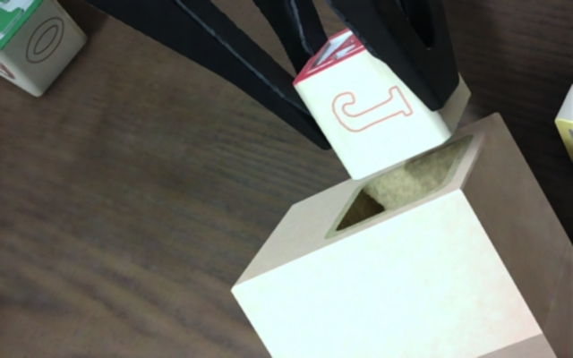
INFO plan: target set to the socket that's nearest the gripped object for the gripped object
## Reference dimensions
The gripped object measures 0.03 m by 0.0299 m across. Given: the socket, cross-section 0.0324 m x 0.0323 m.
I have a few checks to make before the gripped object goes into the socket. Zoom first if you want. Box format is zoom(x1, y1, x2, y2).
zoom(280, 0, 570, 290)
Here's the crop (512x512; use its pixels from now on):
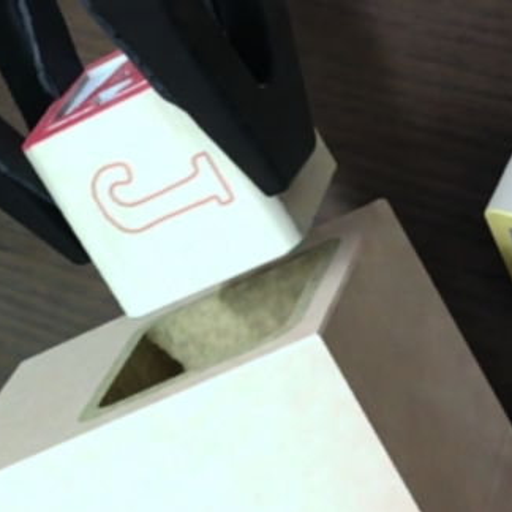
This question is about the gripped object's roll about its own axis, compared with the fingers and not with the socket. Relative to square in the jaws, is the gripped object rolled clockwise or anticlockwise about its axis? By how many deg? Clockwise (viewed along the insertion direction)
Anticlockwise, 7 deg
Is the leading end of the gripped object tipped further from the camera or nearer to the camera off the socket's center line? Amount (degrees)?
Further, 4 deg
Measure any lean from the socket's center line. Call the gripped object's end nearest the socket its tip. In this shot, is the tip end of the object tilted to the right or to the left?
It's tilted to the right.
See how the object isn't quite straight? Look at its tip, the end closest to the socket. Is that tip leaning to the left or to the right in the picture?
Right
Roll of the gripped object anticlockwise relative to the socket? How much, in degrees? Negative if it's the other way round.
-2
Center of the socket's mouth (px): (211, 327)
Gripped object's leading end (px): (234, 241)
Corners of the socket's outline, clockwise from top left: (148, 326), (326, 245), (283, 329), (92, 413)
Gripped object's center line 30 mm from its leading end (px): (130, 70)
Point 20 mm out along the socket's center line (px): (145, 213)
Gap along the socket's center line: 9.8 mm
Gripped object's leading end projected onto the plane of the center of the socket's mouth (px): (266, 297)
